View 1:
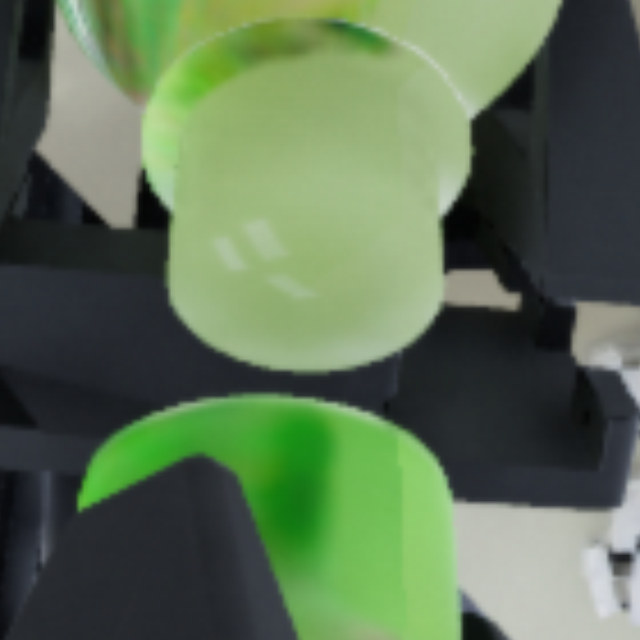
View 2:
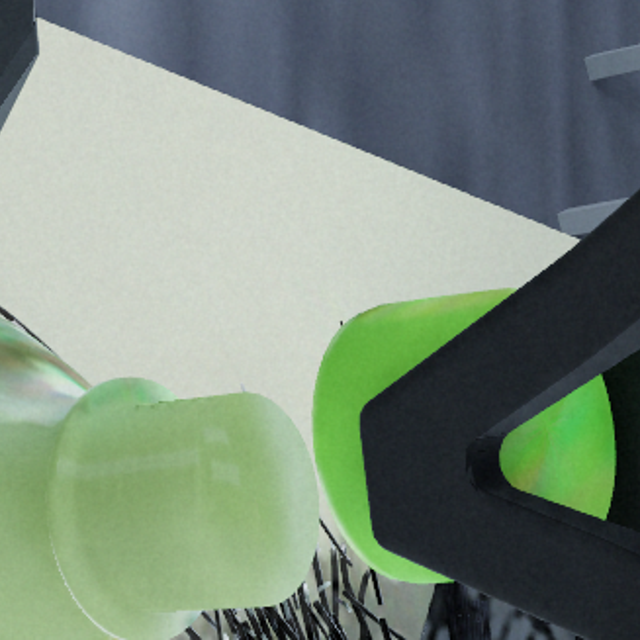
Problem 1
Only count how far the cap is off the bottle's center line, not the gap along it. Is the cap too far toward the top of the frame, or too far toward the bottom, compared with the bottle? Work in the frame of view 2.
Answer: Too far toward the top
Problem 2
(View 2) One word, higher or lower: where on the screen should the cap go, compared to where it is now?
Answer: lower
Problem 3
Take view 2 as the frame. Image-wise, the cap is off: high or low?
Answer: High
